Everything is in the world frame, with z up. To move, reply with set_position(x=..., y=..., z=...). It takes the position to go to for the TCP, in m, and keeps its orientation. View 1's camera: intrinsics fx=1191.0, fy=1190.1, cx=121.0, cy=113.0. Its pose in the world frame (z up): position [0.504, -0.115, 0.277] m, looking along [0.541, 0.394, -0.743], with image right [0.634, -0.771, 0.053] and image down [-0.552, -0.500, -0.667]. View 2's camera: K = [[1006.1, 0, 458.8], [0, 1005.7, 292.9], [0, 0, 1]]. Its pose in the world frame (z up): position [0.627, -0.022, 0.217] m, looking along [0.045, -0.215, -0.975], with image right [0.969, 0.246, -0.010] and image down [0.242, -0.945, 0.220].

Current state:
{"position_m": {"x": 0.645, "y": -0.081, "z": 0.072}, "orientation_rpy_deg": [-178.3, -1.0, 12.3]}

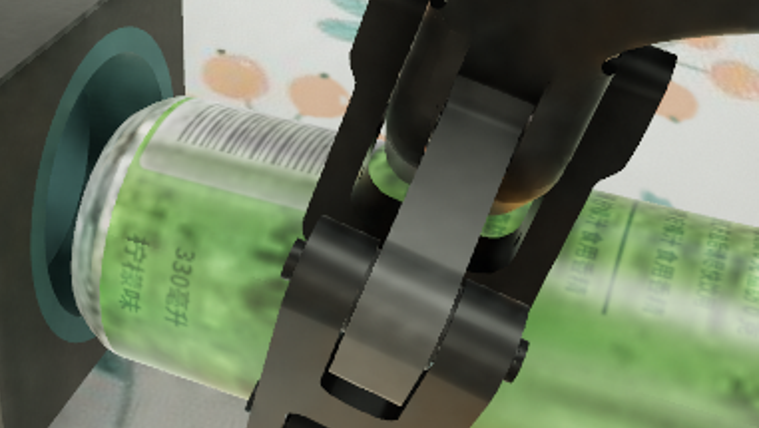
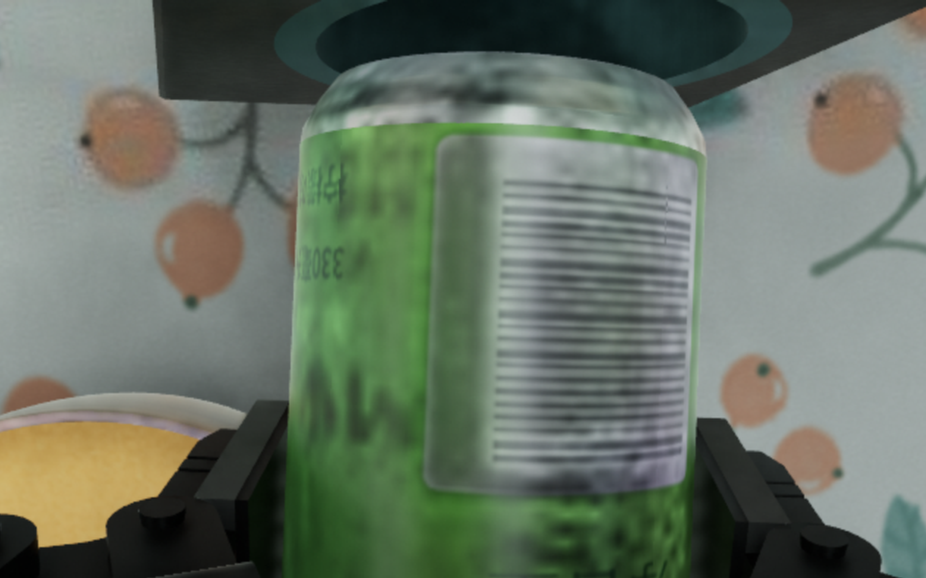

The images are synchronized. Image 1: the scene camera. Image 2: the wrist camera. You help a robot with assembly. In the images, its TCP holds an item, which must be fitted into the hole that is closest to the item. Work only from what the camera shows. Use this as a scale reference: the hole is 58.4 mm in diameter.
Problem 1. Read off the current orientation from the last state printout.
[-178.3, -1.0, 12.3]
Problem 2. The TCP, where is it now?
{"x": 0.645, "y": -0.081, "z": 0.072}
